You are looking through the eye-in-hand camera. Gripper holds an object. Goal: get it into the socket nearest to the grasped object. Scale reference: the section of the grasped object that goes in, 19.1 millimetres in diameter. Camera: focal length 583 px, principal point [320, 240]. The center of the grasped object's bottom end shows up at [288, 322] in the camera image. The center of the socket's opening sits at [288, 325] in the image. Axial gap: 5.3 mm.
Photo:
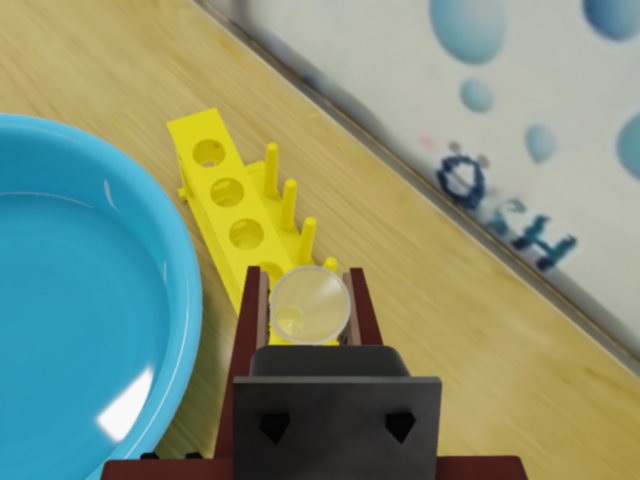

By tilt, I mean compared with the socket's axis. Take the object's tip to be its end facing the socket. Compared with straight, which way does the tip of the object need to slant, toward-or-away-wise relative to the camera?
Toward the camera
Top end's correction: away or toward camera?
away
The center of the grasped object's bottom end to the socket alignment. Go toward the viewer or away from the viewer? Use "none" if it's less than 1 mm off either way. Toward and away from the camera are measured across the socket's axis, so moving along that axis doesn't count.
none
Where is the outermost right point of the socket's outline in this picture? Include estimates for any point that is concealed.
[306, 328]
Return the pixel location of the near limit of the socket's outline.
[284, 342]
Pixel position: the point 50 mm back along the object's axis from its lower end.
[291, 320]
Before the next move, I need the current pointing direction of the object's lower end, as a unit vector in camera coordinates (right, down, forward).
[-0.08, 0.16, 0.98]
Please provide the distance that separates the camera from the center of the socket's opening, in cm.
34.5 cm
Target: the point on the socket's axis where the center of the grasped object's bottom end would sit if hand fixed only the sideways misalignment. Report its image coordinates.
[289, 322]
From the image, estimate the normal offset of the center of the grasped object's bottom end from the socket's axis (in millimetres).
0.4 mm
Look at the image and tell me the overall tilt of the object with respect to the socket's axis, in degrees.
15°
